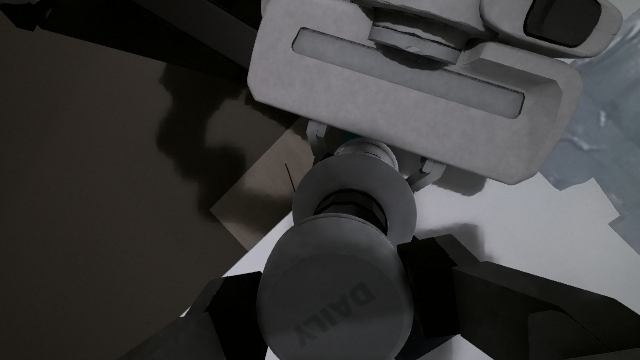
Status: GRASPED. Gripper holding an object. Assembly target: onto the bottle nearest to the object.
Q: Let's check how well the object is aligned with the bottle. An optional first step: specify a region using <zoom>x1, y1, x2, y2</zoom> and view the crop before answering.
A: <zoom>240, 140, 460, 360</zoom>
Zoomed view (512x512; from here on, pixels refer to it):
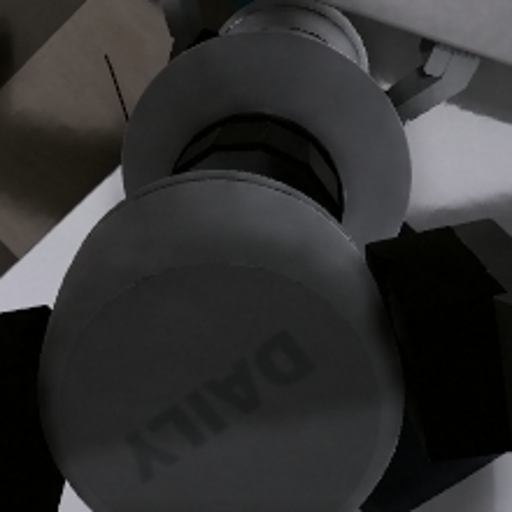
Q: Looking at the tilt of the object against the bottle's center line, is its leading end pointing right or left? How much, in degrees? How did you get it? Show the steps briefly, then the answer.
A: Leading end at (217, 317)
10 mm back along its center line: (218, 362)
If it were straight, that would be at (204, 365)
The difference has a component of 12.2 px right
At about 8.83 px/mm, that's 12.2 / 8.83 = 1.4 mm
Its rear end leans asin(1.4 / 10) = 8° that way, so its leading end points left
So: left, 8°
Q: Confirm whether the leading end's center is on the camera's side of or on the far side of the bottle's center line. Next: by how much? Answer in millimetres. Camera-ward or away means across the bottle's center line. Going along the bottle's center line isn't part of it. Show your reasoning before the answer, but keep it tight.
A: Leading end at (217, 317), bottle at (245, 232)
Gap along the axis ≈ 33.8 mm
Pushed straight on, it lands at (245, 215)
Its miss has a component of 16.1 px towards the camera
Scale that way ≈ 5.12 px/mm
Offset = 16.1 / 5.12 = 3.1 mm
So: camera's side, 3.1 mm
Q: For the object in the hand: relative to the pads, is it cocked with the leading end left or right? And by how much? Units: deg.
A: 0°
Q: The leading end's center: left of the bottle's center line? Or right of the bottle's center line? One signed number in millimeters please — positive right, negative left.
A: -0.8
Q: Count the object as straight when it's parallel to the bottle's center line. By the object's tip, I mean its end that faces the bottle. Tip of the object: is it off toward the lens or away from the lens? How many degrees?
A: Away from the lens, 4°
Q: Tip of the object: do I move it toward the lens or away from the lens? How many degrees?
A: Toward the lens, 4°
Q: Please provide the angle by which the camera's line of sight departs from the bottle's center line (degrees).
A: 25°
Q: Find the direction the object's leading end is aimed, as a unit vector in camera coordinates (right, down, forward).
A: [0.04, -0.17, 0.98]
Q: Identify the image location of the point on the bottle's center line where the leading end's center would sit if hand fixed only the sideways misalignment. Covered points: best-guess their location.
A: (218, 340)
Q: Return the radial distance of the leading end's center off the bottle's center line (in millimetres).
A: 3.3 mm
